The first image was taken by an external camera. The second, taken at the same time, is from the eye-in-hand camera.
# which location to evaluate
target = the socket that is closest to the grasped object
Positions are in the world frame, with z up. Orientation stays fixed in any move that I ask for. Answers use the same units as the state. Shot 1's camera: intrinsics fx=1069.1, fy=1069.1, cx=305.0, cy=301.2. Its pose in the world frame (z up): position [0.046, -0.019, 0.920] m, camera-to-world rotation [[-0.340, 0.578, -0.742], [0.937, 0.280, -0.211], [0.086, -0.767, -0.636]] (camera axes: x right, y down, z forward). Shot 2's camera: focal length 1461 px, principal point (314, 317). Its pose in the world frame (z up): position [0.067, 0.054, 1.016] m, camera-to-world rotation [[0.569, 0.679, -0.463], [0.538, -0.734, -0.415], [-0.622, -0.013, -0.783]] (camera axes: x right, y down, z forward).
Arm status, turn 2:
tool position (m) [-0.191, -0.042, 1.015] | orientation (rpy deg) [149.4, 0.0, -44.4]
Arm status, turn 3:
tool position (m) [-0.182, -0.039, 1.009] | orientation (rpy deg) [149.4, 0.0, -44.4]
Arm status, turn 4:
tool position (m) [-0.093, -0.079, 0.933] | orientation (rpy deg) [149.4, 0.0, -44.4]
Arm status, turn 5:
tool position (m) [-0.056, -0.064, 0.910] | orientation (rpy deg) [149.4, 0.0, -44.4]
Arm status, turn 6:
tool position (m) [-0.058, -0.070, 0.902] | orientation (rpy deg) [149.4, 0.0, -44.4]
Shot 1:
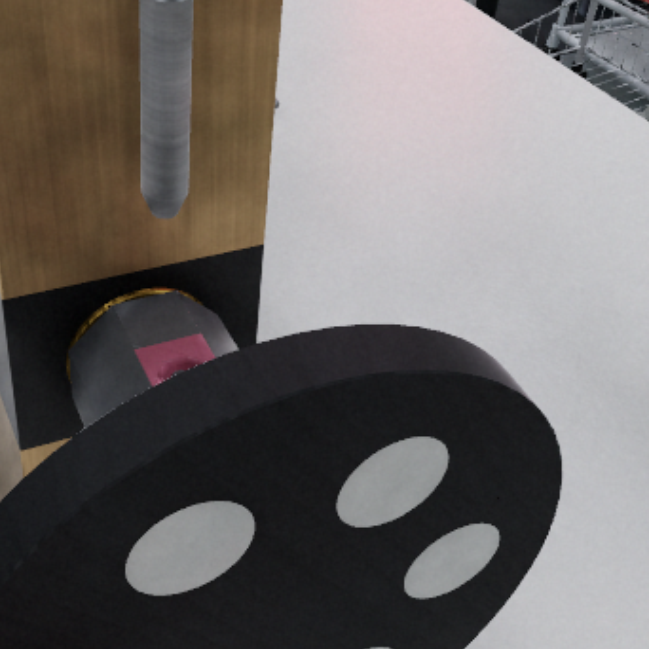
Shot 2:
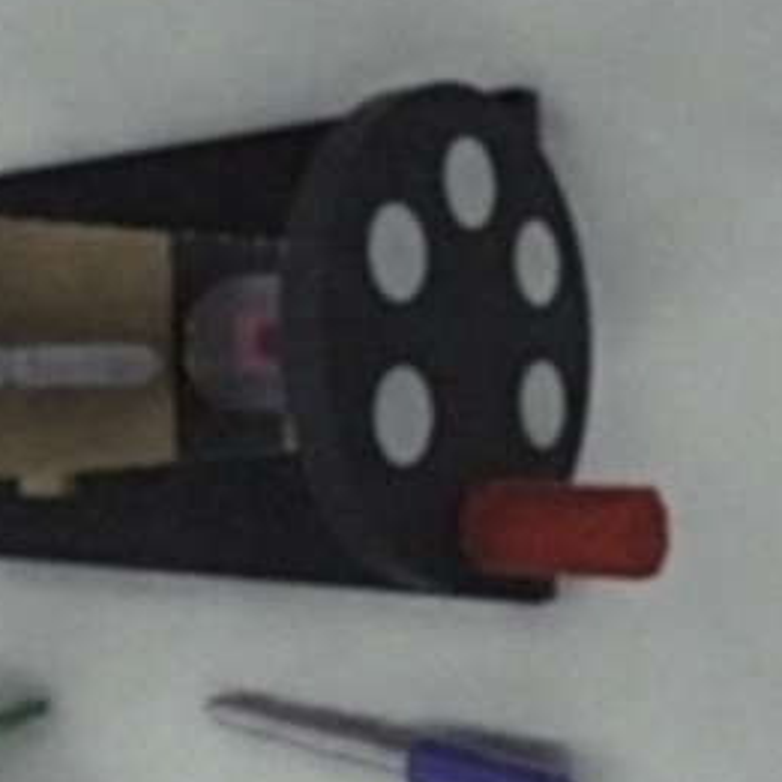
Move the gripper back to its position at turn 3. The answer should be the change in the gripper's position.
[-0.124, 0.031, 0.107]
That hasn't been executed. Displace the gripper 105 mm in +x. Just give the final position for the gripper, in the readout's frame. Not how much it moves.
[0.047, -0.070, 0.902]
